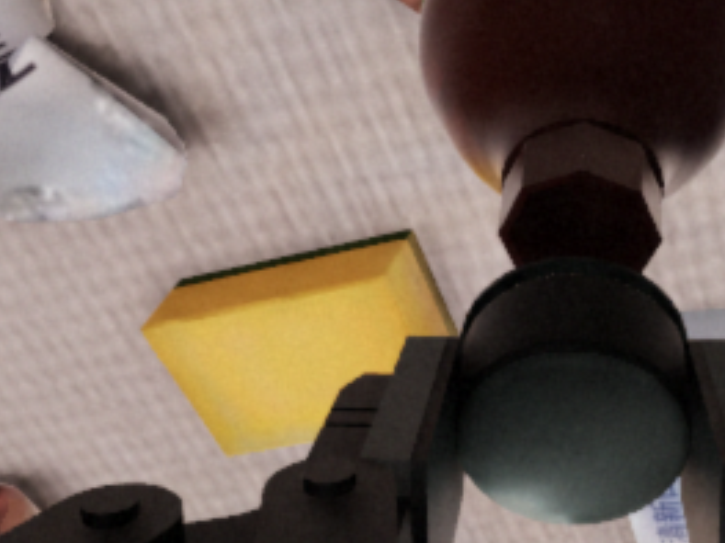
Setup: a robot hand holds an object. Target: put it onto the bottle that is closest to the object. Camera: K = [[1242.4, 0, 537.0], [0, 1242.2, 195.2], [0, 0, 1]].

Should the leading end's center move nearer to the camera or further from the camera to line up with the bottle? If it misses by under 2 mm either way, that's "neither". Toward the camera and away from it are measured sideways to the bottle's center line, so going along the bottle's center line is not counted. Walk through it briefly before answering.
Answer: Leading end at [573, 349], bottle at [579, 236]
Gap along the axis ≈ 23.5 mm
Pushed straight on, it lands at [578, 238]
Its miss has a component of 1.2 px further from the camera
Scale that way ≈ 5.41 px/mm
Offset = 1.2 / 5.41 = 0.2 mm
=> neither
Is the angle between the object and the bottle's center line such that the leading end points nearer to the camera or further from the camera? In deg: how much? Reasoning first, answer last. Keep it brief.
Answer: Leading end at [573, 349]
10 mm back along its center line: [572, 400]
If it were straight, that would be at [571, 405]
The difference has a component of 4.6 px nearer to the camera
At about 5.72 px/mm, that's 4.6 / 5.72 = 0.8 mm
Its back end leans asin(0.8 / 10) = 5° that way, so its leading end points further from the camera
=> 5° further
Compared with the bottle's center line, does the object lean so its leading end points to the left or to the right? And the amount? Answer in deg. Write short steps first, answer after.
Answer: Leading end at [573, 349]
10 mm back along its center line: [572, 400]
If it were straight, that would be at [571, 405]
The difference has a component of 1.6 px to the right
At about 8.1 px/mm, that's 1.6 / 8.1 = 0.2 mm
Its back end leans asin(0.2 / 10) = 1° that way, so its leading end points to the left
=> 1° left
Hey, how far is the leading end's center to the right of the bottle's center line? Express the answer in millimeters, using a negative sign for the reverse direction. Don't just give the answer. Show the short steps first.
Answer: Leading end at [573, 349], bottle at [579, 236]
Gap along the axis ≈ 23.5 mm
Pushed straight on, it lands at [578, 238]
Its miss has a component of 0.8 px to the left
Scale that way ≈ 6.88 px/mm
Offset = 0.8 / 6.88 = 0.1 mm
=> -0.1
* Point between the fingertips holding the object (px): [572, 431]
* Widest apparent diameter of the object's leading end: 228 px
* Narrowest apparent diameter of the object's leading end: 178 px
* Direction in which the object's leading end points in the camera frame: [0.03, -0.53, 0.85]
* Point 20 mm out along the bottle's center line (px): [575, 330]
